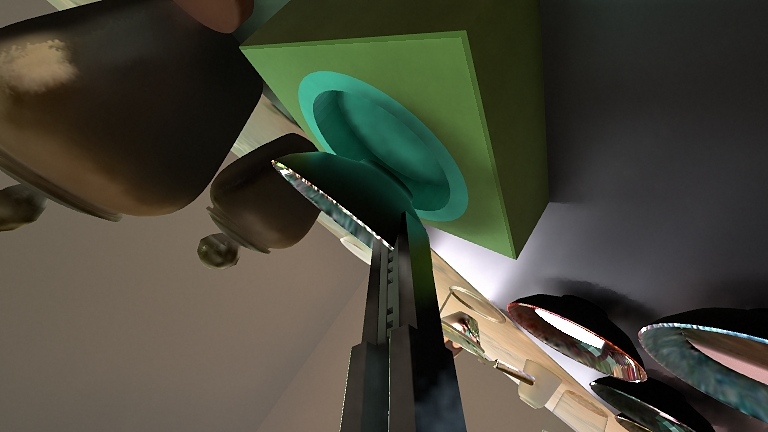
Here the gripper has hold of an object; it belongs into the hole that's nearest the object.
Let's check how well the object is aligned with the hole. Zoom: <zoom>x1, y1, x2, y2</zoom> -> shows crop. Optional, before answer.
<zoom>240, 10, 570, 340</zoom>
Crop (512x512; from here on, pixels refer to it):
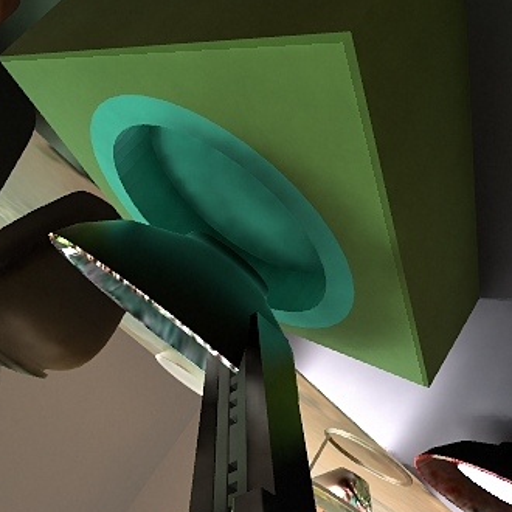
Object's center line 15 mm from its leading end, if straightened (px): (199, 303)
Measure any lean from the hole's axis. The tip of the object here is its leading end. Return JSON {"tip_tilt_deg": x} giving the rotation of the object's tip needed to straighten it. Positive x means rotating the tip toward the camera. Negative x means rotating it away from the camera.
{"tip_tilt_deg": -7.1}
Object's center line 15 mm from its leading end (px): (197, 304)
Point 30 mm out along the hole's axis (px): (150, 311)
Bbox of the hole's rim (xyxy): [113, 125, 326, 312]
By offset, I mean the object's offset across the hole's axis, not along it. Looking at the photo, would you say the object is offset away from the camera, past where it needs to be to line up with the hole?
Yes
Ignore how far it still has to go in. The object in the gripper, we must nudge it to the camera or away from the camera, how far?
To the camera, 3.4 mm.
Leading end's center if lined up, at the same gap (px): (206, 241)
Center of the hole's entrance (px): (214, 231)
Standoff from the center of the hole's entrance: 3.9 mm
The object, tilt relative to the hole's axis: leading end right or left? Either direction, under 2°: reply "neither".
neither
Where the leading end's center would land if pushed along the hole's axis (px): (236, 254)
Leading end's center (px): (229, 264)
